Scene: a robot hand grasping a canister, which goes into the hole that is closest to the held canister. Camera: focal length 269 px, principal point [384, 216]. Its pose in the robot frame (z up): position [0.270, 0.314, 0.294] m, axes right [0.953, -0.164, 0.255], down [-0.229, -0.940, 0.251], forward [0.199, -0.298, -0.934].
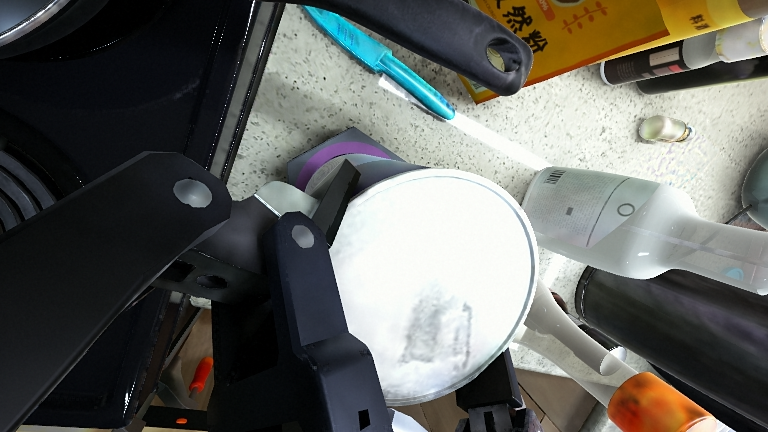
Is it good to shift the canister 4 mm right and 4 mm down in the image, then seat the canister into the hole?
Yes. It's already straight, so go ahead.
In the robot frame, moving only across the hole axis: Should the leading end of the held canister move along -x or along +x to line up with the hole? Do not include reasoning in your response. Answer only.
+x
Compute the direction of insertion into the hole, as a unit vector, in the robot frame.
[0.00, 0.00, -1.00]
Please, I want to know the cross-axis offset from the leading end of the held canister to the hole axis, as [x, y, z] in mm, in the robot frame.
[3.0, -4.5, 0.0]
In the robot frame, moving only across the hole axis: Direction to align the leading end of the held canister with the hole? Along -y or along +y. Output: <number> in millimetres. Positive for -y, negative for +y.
4
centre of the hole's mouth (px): [352, 200]
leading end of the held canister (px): [356, 207]
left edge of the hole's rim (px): [305, 202]
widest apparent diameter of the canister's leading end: 105 px
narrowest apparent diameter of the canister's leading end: 101 px
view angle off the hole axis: 14°
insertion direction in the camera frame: [-0.25, -0.25, 0.93]
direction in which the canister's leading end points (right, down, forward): [-0.26, -0.25, 0.93]
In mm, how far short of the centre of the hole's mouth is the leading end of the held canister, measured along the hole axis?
Can't tell exactly when looking along the axis: about 34 to 61 mm. A side view would help.
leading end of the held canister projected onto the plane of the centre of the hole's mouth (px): [348, 196]
